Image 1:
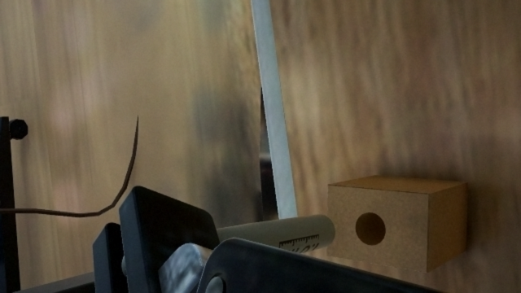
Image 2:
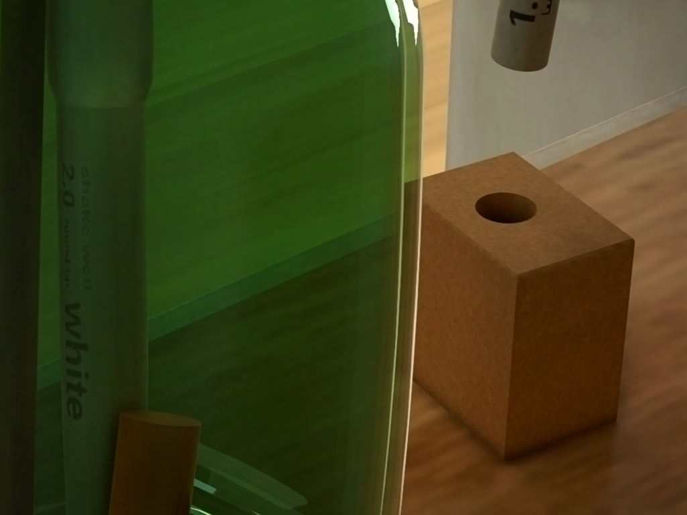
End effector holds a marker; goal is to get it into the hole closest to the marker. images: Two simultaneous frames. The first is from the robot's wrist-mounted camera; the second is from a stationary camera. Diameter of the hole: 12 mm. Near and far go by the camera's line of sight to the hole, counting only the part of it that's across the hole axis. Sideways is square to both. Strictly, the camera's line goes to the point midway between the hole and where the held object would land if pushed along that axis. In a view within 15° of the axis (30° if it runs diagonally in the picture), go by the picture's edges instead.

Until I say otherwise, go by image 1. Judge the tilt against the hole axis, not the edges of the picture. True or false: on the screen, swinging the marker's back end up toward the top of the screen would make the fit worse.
True
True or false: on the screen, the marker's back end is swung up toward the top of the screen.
True
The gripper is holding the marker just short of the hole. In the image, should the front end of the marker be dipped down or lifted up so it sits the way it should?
up
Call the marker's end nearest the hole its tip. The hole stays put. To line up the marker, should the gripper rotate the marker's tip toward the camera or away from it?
Rotate the tip 5° toward the camera.
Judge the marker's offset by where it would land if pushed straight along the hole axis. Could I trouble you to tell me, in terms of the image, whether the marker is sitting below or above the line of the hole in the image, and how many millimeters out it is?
Above, 5 mm
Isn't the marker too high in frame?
Yes
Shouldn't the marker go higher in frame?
No
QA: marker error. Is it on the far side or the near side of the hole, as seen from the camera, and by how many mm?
Far side, 2 mm
